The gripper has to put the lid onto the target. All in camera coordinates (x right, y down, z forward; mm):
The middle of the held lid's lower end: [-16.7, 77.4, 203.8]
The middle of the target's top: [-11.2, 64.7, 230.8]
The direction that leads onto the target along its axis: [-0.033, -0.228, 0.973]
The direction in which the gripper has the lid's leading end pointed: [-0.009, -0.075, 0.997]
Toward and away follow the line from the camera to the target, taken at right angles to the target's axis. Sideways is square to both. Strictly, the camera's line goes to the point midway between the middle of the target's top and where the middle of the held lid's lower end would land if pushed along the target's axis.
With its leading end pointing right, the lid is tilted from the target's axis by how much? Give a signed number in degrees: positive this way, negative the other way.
2

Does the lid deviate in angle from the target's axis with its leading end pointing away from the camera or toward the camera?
away

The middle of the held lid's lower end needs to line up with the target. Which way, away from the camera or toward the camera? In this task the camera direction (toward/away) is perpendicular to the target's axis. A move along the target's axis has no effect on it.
toward

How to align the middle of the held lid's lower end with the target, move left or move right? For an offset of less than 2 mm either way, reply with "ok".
right
